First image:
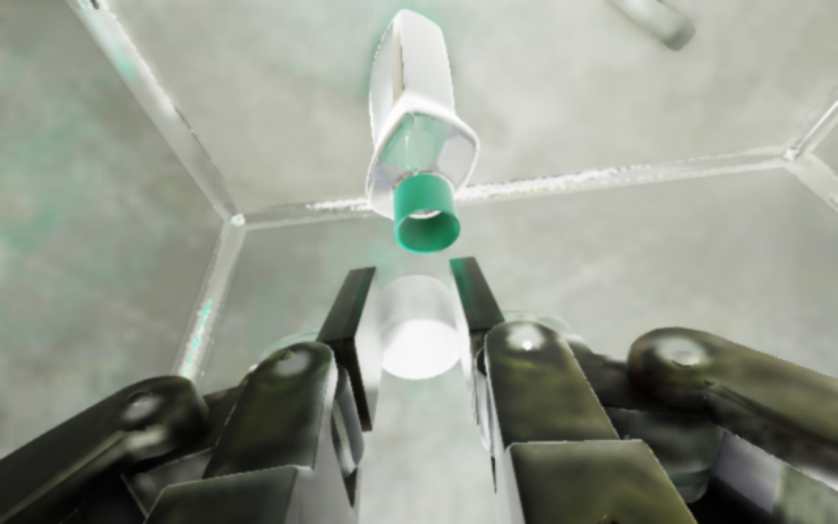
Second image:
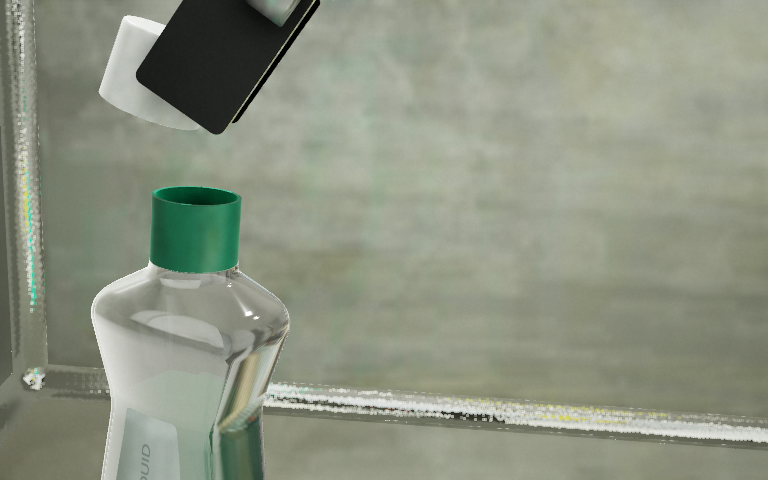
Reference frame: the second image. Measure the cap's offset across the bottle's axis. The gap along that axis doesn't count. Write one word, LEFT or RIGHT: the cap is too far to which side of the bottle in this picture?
LEFT

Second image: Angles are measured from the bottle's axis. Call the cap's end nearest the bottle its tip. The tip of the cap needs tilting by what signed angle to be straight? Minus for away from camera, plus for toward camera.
+5°

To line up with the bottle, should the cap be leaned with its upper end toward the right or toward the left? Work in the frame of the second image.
Its upper end should be leaned toward the left.

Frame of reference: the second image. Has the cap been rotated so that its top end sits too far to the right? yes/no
yes

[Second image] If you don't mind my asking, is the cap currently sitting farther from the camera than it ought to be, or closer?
farther

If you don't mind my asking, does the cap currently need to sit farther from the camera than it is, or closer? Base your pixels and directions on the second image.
closer

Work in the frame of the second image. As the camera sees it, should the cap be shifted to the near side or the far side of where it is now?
the near side
